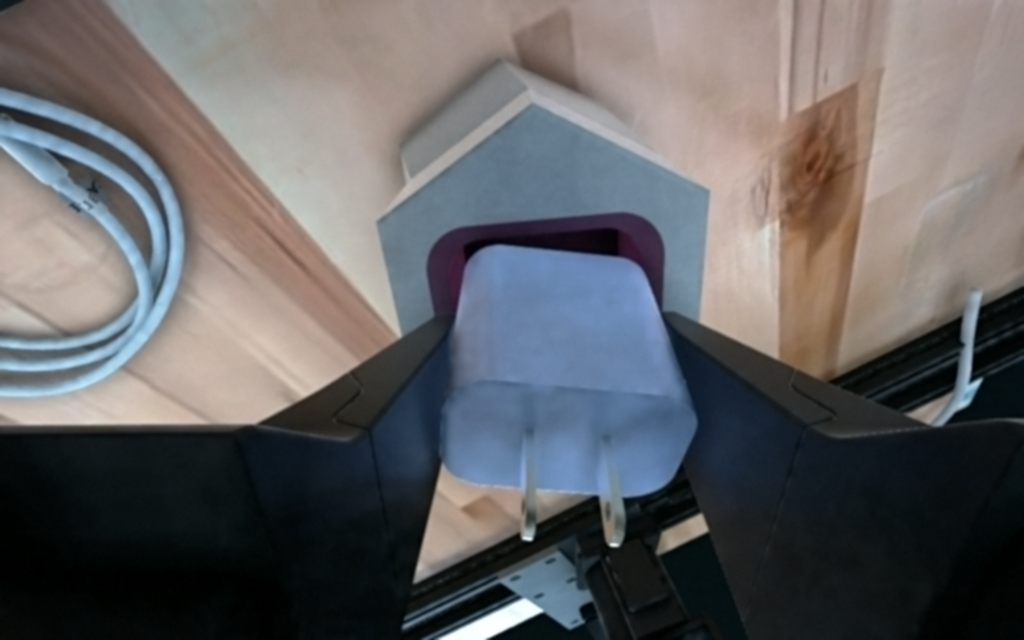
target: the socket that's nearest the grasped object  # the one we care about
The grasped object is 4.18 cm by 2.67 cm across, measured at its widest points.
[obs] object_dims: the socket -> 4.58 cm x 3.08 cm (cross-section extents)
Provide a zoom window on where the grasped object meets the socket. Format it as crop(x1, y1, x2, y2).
crop(350, 110, 820, 580)
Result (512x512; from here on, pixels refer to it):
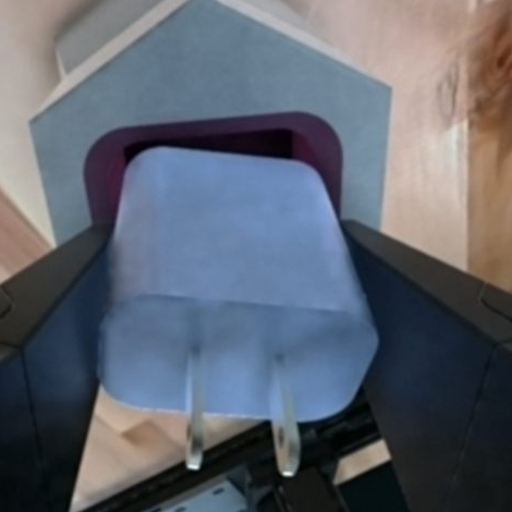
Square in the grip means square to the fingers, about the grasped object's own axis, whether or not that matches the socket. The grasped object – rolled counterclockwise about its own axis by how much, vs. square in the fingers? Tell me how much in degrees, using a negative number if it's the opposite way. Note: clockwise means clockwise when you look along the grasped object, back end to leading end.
-7
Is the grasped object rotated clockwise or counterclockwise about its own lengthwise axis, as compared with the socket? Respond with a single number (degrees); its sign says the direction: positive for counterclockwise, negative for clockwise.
-12
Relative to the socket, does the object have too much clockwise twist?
Yes.
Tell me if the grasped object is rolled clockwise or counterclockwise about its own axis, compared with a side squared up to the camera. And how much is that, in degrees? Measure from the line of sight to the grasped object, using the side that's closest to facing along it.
13° clockwise
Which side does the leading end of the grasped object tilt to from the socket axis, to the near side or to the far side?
near side
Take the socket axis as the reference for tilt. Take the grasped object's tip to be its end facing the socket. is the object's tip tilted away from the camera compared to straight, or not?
no
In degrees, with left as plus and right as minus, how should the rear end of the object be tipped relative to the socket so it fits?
-2°
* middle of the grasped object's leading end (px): [220, 207]
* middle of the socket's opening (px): [214, 201]
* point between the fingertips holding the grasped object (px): [213, 245]
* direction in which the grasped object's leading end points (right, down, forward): [0.01, -0.60, 0.80]
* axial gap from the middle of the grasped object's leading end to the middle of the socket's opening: 4 mm
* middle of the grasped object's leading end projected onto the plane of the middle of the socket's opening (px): [219, 200]
